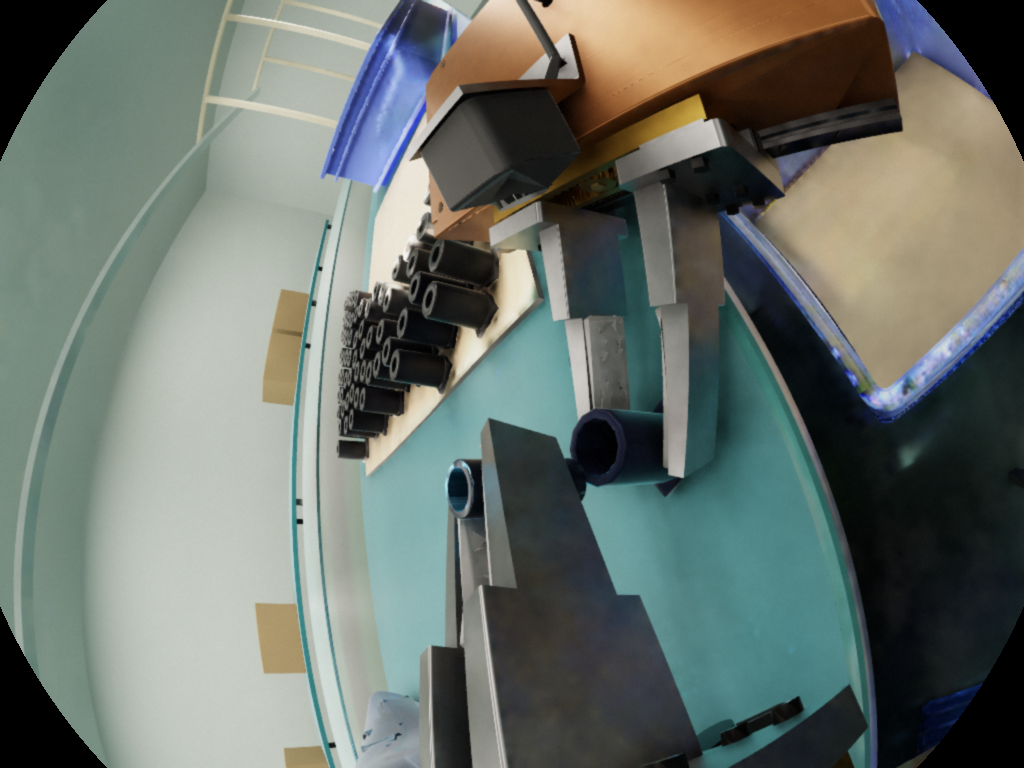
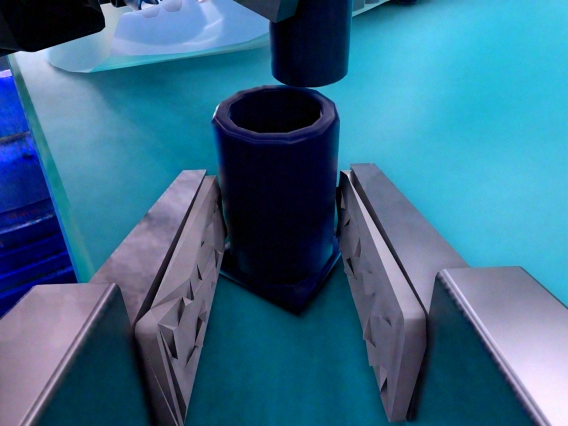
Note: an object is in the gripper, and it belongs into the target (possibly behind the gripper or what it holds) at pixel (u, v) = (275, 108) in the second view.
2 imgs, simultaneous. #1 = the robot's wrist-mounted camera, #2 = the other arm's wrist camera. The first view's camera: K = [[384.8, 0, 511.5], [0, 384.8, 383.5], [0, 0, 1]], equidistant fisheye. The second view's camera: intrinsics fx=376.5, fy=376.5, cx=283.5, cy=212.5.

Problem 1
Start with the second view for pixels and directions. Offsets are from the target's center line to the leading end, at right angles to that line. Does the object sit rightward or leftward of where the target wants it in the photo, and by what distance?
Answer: Rightward, 5.4 mm
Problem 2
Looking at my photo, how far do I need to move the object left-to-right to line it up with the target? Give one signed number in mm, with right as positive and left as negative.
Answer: -5.4 mm
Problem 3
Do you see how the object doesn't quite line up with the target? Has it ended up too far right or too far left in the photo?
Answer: It's ended up too far right.
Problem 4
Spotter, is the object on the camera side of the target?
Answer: No
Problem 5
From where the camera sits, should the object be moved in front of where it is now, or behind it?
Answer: in front
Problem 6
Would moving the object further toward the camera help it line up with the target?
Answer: Yes
